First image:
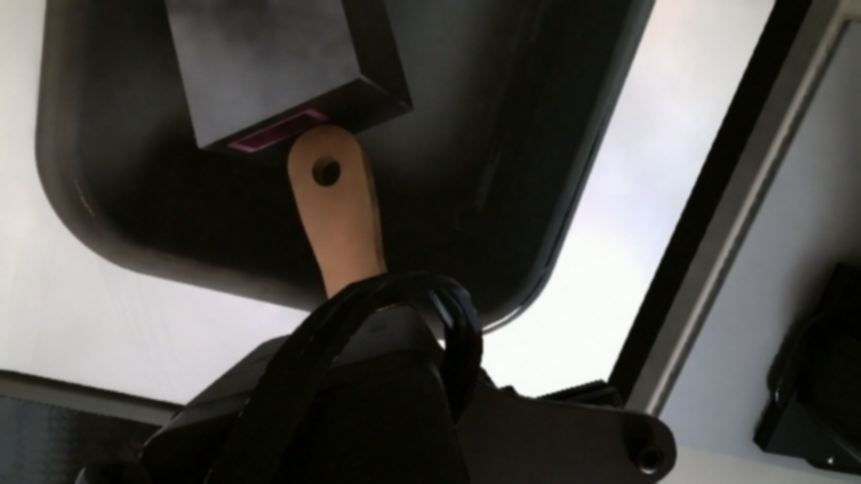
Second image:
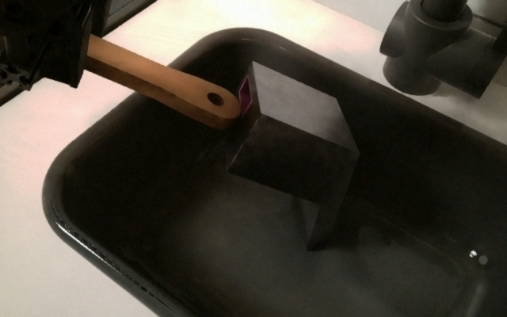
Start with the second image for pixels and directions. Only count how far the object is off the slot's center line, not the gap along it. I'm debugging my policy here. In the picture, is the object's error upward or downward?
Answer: Downward
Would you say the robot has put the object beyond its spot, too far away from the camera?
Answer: No
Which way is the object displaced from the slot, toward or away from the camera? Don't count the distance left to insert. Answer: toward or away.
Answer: toward
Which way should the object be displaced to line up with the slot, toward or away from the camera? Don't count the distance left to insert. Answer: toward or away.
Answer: away
